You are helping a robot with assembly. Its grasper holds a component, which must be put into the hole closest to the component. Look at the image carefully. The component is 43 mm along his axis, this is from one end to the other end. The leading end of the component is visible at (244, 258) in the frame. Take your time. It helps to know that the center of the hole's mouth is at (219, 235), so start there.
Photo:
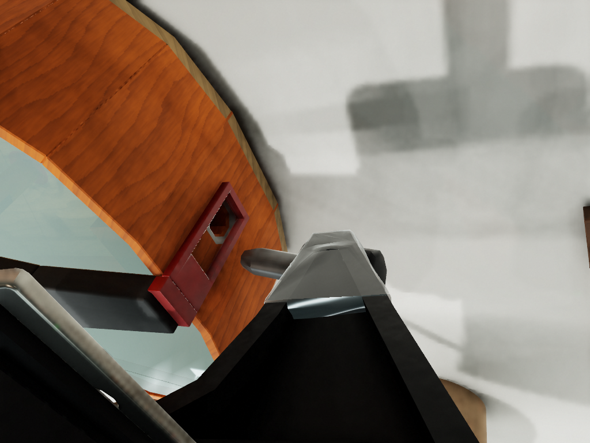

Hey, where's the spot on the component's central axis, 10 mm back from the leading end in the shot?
(272, 263)
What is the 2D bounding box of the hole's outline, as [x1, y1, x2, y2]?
[192, 195, 242, 277]
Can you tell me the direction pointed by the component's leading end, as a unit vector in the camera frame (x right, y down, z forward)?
[-0.87, -0.12, 0.48]
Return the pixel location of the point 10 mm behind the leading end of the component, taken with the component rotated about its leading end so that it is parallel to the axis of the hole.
(272, 258)
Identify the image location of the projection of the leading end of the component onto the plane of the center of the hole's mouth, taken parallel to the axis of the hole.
(232, 258)
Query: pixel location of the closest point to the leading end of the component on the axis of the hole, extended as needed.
(232, 235)
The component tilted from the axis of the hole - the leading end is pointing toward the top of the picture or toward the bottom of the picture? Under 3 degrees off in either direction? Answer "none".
Up
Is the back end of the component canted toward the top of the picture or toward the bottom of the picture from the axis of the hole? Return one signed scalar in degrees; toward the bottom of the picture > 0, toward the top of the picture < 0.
8.7
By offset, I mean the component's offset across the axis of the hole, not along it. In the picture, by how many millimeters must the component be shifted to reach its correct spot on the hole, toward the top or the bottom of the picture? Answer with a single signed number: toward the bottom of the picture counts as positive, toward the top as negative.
-7.2 mm
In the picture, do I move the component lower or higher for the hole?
Move it higher in the picture.
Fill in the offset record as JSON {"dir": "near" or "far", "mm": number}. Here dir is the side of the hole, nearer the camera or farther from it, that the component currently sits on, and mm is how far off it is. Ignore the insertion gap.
{"dir": "far", "mm": 6.5}
